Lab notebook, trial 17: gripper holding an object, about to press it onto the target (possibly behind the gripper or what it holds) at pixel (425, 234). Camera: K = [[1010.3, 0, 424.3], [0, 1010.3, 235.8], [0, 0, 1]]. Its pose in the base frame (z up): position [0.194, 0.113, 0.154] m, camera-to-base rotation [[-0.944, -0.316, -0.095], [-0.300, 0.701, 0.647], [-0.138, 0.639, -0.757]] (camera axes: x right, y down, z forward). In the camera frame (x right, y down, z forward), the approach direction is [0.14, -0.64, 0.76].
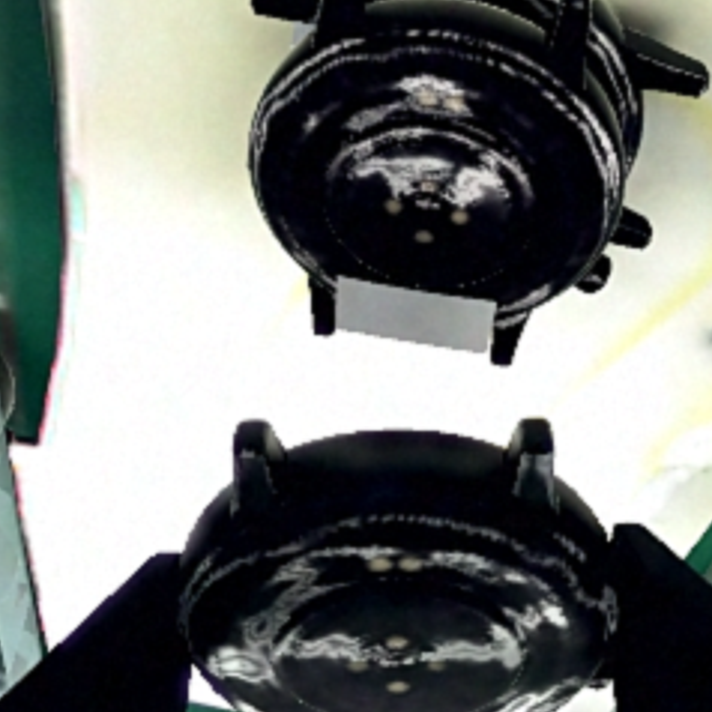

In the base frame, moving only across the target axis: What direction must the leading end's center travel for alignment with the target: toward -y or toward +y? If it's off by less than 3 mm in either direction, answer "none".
-y

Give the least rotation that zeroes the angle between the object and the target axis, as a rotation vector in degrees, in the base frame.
[-7, 7, 0]

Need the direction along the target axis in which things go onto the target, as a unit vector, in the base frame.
[0.00, 0.00, -1.00]

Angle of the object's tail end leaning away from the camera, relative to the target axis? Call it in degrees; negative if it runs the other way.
-5.5

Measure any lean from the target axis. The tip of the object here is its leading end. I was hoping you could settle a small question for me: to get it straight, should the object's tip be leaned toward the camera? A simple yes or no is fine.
Yes

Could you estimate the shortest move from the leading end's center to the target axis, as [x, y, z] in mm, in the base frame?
[7.4, -18.3, 0.0]

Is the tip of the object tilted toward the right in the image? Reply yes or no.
no

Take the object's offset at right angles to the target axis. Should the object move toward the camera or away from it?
toward

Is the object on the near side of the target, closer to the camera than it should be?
No
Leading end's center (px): [399, 561]
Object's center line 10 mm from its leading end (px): [397, 646]
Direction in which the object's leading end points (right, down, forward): [-0.01, -0.59, 0.81]
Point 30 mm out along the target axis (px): [381, 435]
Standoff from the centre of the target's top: 30.8 mm
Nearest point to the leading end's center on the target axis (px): [380, 443]
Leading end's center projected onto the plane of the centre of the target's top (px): [436, 351]
